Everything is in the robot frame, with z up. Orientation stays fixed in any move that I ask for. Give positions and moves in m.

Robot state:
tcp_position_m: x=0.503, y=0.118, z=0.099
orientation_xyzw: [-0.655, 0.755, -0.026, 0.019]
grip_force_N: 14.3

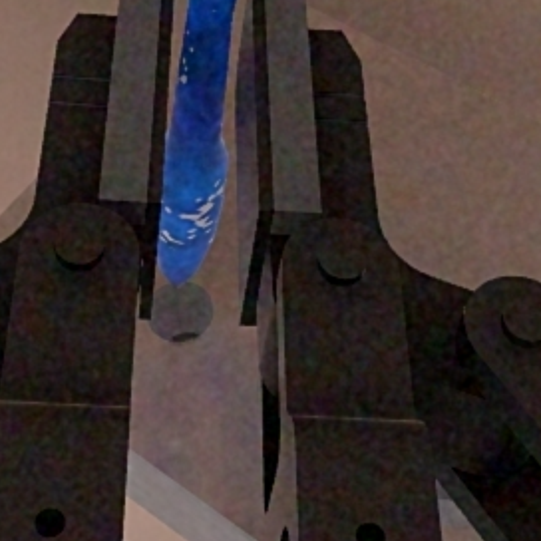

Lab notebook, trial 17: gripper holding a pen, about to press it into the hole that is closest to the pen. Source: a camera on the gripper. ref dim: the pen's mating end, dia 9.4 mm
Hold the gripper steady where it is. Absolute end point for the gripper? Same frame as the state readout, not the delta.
x=0.503, y=0.118, z=0.099
